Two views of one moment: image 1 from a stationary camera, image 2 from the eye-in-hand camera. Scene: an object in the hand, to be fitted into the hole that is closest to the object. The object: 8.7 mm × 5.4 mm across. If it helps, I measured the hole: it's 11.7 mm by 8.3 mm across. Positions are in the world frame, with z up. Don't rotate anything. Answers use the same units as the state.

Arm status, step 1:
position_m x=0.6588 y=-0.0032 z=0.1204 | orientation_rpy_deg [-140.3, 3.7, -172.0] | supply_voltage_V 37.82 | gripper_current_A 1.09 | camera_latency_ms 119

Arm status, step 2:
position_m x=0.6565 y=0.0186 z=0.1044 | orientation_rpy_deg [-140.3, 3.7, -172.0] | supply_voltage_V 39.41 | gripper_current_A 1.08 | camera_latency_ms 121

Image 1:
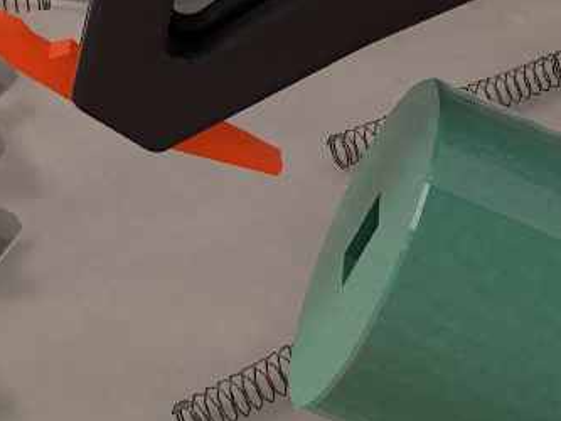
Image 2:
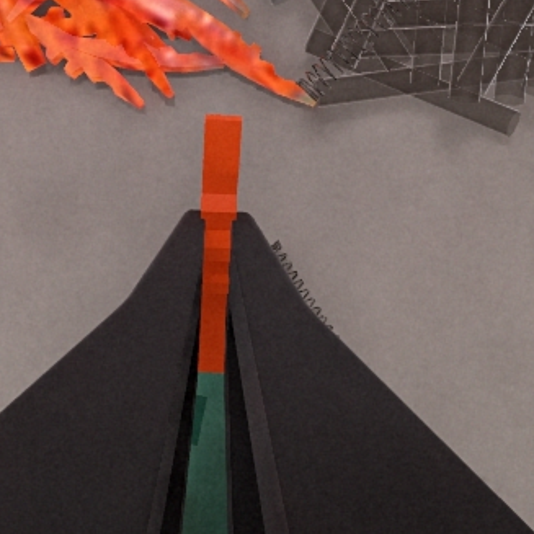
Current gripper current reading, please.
1.08 A
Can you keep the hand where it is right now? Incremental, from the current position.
x=0.0000 y=0.0000 z=0.0000
